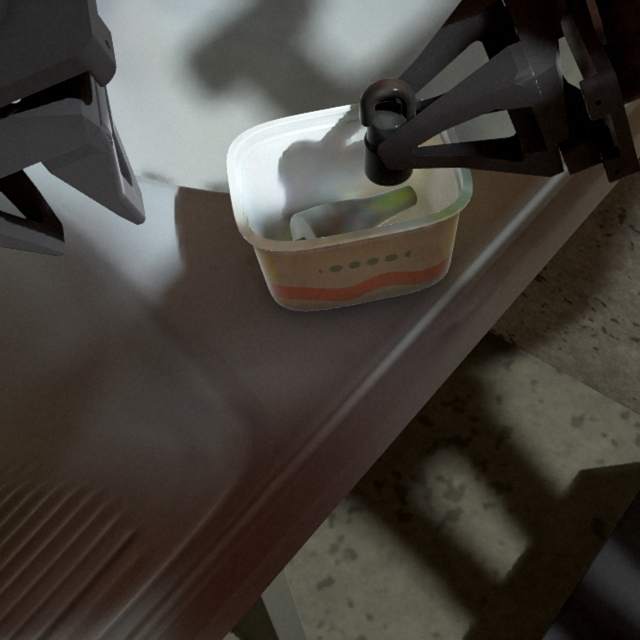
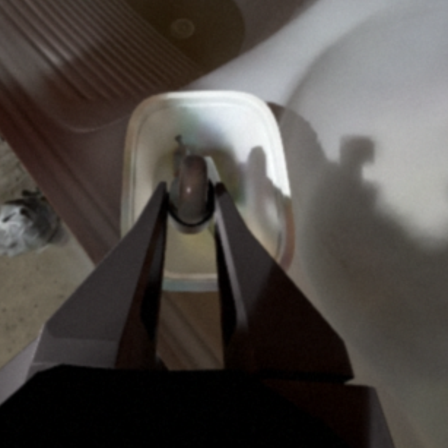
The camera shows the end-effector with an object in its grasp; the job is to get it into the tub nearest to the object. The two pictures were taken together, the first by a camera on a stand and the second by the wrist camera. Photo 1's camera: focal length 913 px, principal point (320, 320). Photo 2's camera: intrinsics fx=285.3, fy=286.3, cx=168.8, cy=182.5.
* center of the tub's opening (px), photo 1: (346, 168)
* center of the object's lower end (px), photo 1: (388, 170)
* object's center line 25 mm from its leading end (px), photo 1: (388, 131)
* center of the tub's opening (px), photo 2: (204, 178)
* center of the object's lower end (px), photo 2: (189, 212)
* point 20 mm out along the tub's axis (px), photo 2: (207, 163)
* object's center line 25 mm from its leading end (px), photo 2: (191, 198)
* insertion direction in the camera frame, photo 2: [0.04, 0.35, 0.94]
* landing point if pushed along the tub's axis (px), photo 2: (189, 213)
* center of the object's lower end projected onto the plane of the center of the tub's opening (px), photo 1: (388, 173)
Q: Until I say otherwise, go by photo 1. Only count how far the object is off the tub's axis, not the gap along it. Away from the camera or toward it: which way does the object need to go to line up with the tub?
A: away
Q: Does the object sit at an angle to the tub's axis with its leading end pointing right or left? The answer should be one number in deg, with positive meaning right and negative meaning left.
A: -1
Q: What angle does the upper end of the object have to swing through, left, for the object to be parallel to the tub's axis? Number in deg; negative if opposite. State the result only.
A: +1
